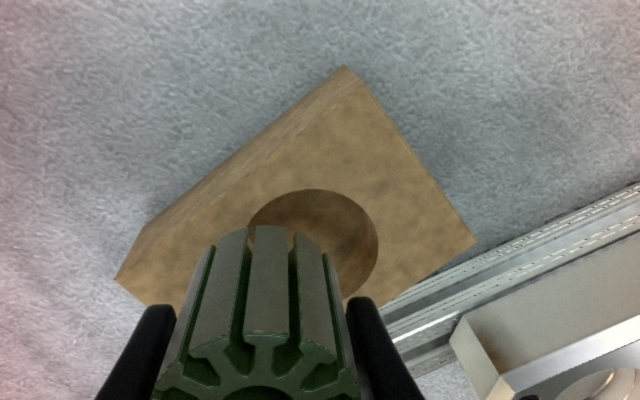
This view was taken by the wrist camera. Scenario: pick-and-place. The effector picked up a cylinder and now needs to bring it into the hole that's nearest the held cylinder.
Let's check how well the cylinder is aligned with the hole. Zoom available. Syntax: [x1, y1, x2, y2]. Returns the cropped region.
[50, 50, 400, 400]
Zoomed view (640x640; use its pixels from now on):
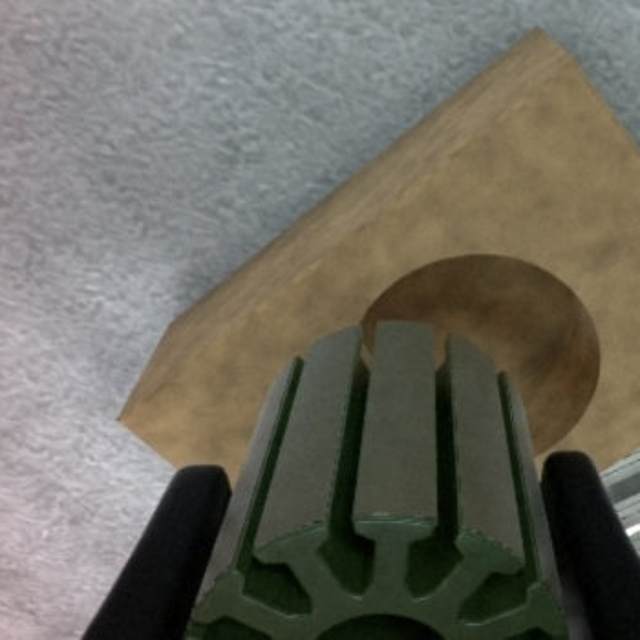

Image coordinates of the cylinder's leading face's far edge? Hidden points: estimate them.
[405, 543]

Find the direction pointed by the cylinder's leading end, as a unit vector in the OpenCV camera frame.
[-0.07, -0.39, 0.92]

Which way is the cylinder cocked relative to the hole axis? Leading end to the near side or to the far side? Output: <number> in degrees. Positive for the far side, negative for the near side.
1

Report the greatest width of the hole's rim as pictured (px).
254 px

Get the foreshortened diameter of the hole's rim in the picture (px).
218 px

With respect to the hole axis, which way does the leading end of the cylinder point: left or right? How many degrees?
Right, 2°

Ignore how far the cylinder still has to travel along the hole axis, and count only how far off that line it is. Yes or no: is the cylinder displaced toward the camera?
Yes

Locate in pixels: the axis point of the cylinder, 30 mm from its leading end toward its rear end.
[385, 584]

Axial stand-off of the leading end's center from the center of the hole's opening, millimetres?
20.6 mm

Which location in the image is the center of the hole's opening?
[476, 371]

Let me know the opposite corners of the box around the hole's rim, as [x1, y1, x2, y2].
[347, 254, 600, 474]

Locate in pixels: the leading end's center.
[394, 438]

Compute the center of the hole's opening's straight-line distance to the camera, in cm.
14.5 cm

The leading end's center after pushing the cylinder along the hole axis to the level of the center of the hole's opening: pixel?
[395, 368]

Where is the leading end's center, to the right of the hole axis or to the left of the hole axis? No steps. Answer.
Left

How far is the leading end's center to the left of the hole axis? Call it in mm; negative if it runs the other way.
13.9

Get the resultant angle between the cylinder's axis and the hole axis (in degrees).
2°
